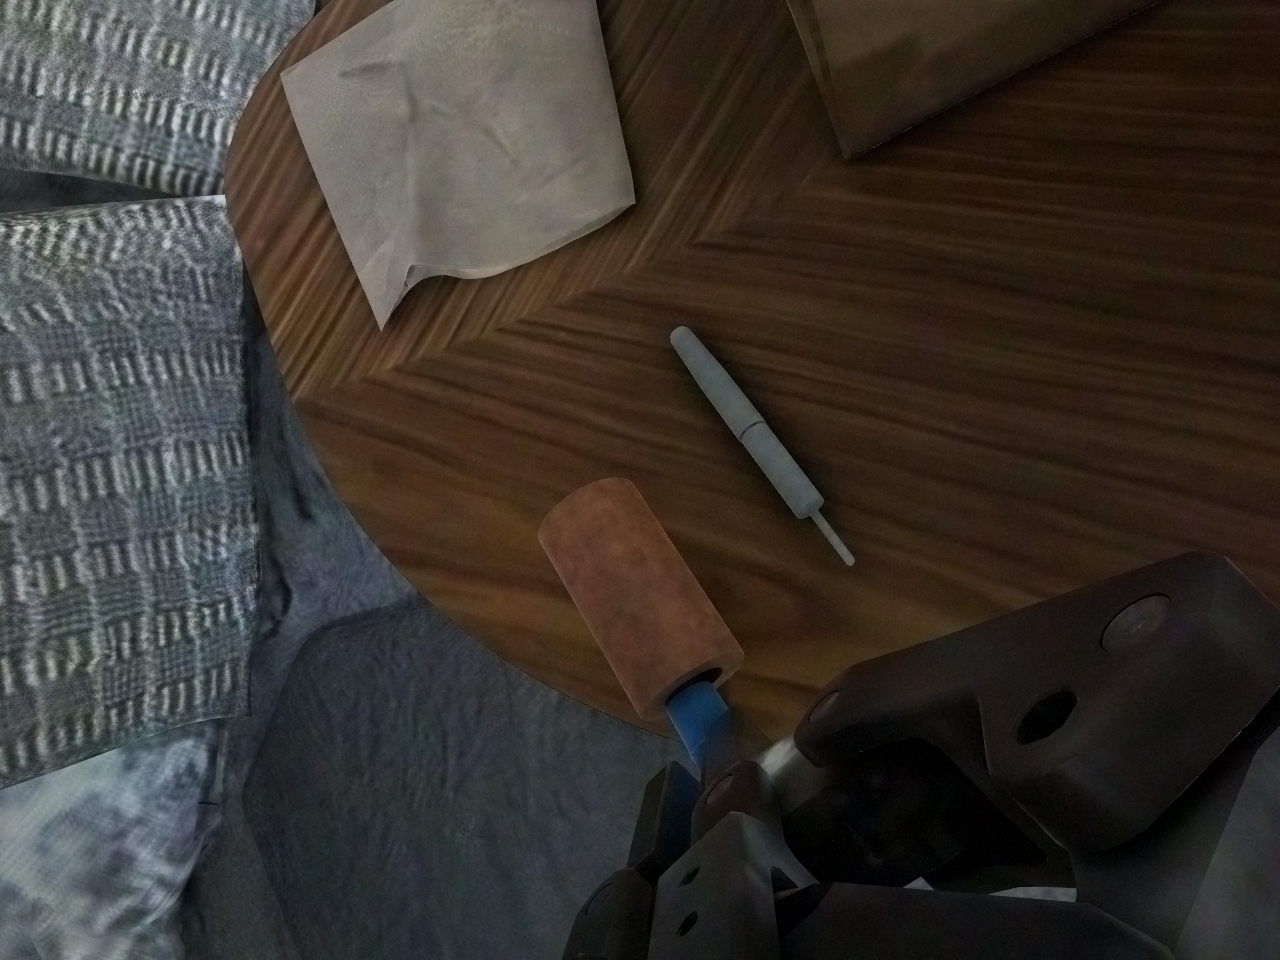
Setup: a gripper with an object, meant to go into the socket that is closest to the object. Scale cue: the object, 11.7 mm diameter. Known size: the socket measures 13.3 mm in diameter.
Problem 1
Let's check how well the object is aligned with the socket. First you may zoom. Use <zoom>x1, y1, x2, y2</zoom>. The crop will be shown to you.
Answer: <zoom>610, 650, 730, 770</zoom>
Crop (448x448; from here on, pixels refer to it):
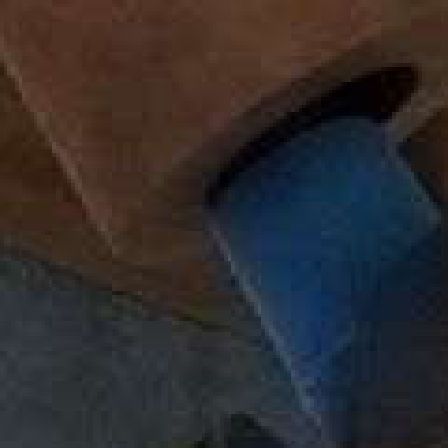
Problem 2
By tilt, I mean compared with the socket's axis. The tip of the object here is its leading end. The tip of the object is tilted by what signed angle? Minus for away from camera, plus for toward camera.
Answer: -6°
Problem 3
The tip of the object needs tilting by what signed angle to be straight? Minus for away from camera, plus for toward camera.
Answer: +6°
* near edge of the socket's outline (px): [295, 110]
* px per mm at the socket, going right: 19.2
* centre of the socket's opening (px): [312, 138]
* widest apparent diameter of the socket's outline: 256 px
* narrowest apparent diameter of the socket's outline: 64 px
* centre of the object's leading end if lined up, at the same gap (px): [324, 157]
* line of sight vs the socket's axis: 76°
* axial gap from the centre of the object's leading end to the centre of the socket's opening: 1.2 mm
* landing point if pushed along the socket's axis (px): [283, 156]
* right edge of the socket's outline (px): [420, 70]
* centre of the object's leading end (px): [295, 175]
